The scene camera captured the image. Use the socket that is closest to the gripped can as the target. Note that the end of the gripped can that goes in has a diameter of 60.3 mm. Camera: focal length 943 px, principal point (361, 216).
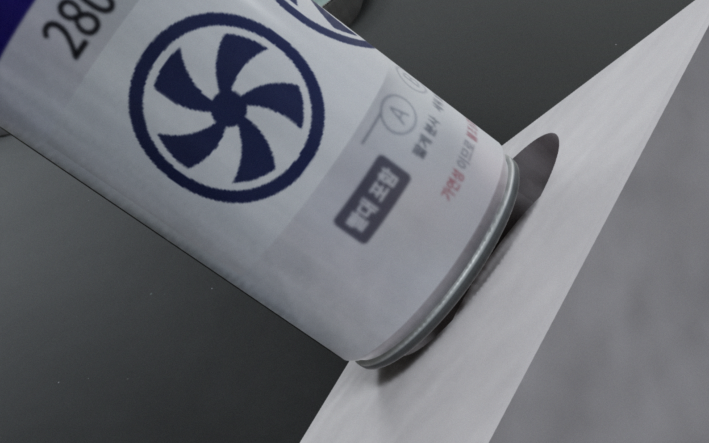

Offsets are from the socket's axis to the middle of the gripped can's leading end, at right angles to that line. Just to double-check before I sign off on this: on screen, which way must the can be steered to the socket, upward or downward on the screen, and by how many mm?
Upward, 8.6 mm

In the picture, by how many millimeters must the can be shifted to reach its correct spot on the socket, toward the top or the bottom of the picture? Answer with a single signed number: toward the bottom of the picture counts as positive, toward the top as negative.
-8.6 mm

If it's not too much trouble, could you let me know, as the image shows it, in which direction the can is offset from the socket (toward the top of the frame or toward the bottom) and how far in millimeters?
Toward the bottom of the frame, 8.6 mm

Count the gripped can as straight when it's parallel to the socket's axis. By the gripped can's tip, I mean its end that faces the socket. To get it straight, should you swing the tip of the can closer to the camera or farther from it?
closer
